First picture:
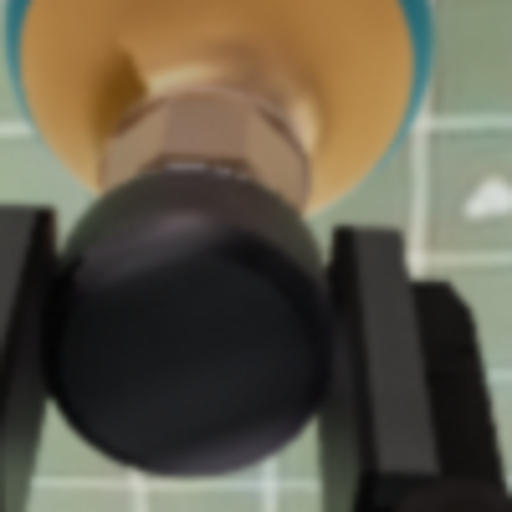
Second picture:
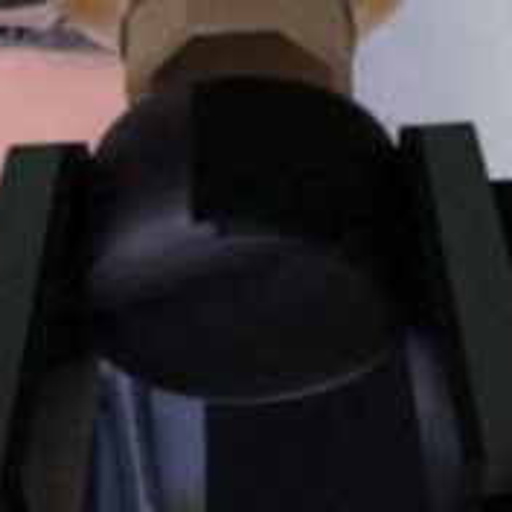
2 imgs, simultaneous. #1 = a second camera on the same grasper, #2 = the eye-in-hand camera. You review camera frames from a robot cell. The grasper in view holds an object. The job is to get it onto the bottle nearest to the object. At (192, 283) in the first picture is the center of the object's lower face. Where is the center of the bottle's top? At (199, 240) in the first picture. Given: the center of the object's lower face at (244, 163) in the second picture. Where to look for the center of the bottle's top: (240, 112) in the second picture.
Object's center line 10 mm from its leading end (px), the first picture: (188, 328)
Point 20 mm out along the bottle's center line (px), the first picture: (187, 353)
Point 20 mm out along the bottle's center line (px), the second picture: (245, 260)
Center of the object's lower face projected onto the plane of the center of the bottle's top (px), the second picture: (242, 110)
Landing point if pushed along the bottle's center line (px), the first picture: (197, 241)
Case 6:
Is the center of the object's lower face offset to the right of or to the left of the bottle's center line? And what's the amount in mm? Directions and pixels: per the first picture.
0.2 mm left
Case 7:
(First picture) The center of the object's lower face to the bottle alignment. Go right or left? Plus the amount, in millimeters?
0.2 mm right
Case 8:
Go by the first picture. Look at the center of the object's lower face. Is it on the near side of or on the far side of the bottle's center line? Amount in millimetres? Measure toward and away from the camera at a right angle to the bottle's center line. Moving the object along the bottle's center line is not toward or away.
0.3 mm to the far side
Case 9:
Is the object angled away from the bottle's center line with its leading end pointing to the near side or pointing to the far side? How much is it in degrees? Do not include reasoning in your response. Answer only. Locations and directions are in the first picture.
9.9° to the far side
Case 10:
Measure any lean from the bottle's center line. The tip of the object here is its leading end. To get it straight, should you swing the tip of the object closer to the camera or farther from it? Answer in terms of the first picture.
closer
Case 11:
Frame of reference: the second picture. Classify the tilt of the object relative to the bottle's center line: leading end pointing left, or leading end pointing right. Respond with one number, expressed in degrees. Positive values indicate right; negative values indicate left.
0.4
